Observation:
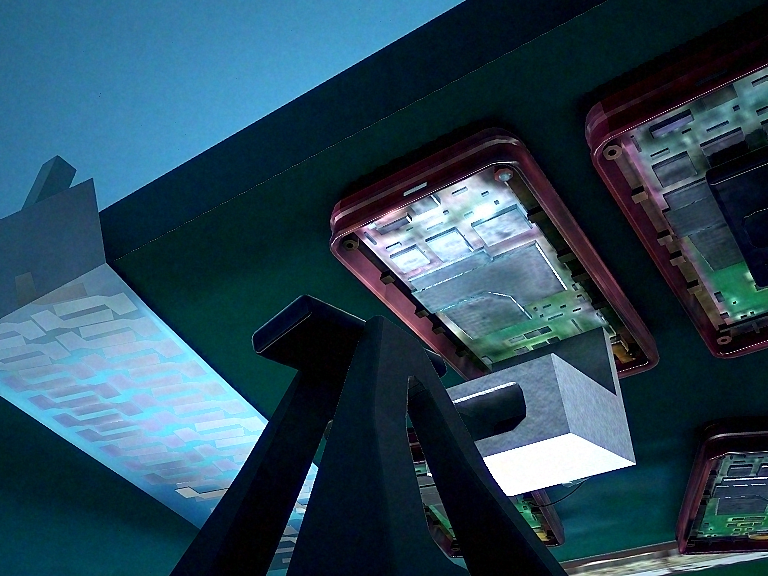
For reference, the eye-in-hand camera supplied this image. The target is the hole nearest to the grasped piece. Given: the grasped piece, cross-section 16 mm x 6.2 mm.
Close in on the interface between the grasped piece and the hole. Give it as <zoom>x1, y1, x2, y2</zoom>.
<zoom>190, 150, 580, 540</zoom>
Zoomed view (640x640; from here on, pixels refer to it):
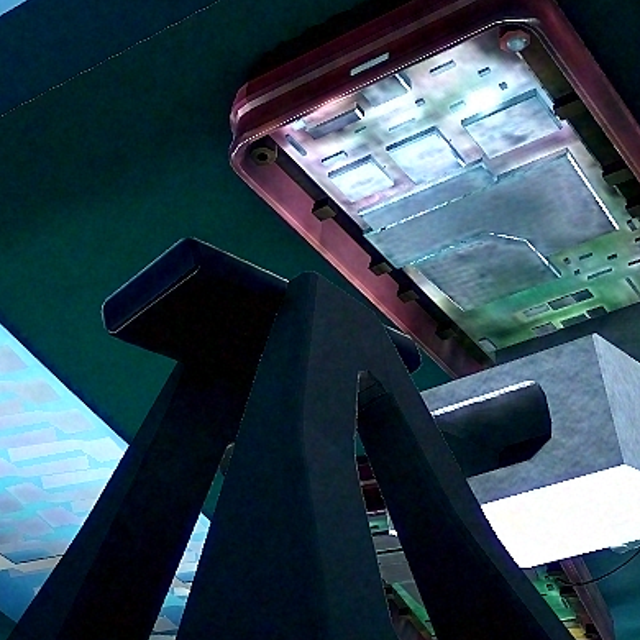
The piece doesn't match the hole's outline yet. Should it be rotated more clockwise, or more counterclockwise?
It should be rotated more clockwise.
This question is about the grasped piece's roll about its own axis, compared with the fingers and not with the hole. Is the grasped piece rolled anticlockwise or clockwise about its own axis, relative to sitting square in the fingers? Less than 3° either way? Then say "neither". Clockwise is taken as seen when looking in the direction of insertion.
anticlockwise
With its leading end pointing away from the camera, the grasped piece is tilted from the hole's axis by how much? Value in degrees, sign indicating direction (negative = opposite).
-6
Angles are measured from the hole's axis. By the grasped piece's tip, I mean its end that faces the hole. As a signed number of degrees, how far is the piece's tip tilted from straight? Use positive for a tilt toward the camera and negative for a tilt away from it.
+6°
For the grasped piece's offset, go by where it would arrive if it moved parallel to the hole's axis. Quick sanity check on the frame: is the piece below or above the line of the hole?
Above
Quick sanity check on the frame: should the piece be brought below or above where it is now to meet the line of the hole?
Below
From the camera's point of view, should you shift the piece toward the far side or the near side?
The near side
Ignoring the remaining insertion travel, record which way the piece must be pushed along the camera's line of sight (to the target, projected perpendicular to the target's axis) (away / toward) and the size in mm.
Toward, 9.0 mm
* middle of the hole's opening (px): x=484, y=433
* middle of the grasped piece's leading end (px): x=380, y=380
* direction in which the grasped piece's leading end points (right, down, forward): [0.63, 0.33, 0.70]
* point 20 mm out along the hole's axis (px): x=418, y=405
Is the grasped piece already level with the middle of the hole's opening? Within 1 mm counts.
no
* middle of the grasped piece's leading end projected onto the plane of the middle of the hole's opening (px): x=438, y=405
